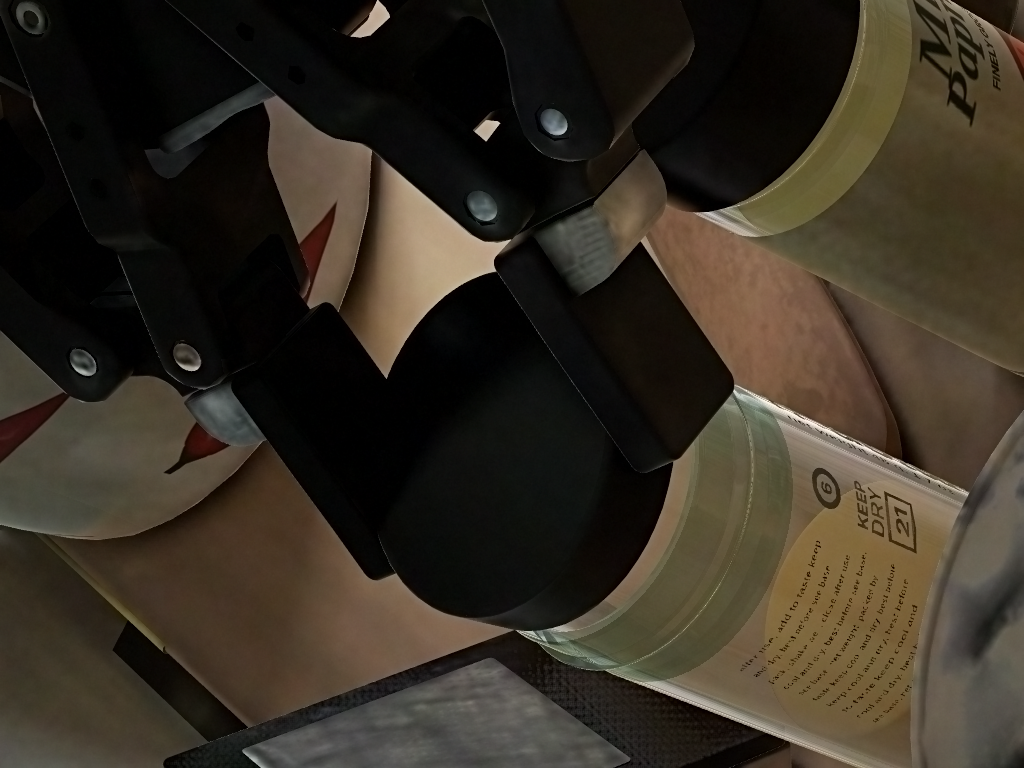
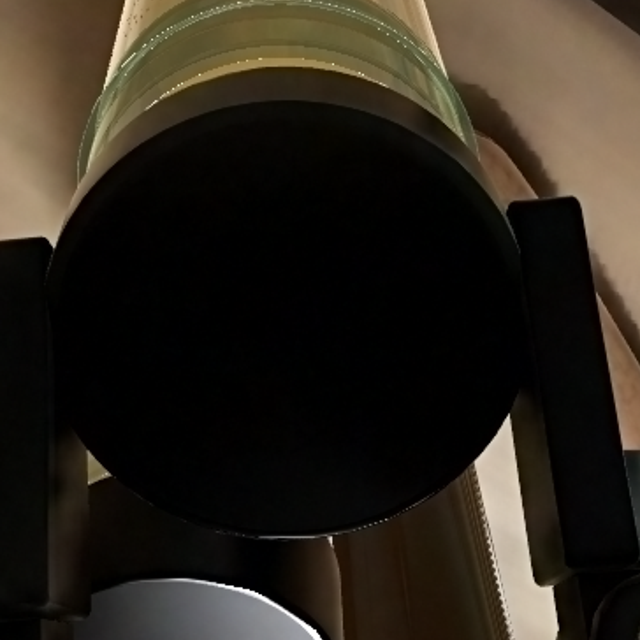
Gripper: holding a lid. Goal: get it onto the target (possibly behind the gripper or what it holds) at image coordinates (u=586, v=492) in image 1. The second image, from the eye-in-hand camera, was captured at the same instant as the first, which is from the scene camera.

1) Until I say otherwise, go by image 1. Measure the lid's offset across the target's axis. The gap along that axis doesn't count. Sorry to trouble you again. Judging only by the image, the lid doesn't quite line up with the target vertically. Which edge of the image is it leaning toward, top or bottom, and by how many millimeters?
Top, 2.7 mm
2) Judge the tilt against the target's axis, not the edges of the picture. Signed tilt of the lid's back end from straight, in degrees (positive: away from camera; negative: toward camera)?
-5°
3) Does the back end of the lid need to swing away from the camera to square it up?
Yes
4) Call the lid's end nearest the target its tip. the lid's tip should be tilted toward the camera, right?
yes
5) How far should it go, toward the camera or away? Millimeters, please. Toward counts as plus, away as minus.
+2.0 mm
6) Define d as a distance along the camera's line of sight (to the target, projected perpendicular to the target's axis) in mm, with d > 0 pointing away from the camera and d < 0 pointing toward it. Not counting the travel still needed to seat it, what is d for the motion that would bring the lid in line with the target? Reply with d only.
-2.0
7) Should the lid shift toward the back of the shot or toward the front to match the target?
Toward the front
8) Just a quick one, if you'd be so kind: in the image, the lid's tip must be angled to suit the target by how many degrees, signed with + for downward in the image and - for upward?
+7°
